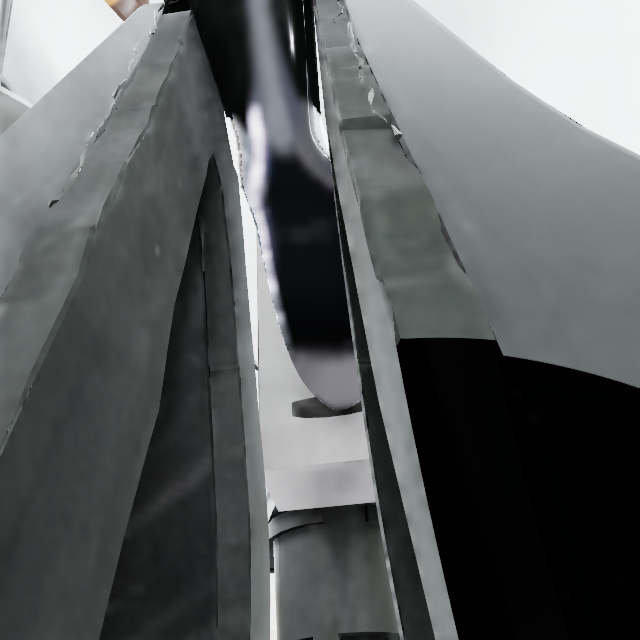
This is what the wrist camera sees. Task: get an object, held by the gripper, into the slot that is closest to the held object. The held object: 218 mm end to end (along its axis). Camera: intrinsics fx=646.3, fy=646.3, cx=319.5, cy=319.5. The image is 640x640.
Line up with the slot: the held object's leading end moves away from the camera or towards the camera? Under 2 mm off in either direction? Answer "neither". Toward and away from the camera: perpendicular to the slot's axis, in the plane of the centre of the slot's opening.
neither
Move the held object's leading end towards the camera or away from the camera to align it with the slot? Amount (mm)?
away, 1.6 mm
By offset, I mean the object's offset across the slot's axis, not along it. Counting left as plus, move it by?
2.3 mm
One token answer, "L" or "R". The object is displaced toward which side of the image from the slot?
R
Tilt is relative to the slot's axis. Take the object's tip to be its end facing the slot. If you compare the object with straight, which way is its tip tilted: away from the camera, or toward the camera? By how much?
Away from the camera, 11 degrees
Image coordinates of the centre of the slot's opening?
(331, 405)
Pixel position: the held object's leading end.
(341, 409)
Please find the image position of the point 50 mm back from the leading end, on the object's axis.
(331, 339)
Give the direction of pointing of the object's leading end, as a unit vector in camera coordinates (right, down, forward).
[0.07, 0.39, 0.92]
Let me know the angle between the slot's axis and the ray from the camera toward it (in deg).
27°
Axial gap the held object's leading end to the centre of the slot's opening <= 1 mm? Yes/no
yes
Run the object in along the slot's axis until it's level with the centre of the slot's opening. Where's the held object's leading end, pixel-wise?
(341, 409)
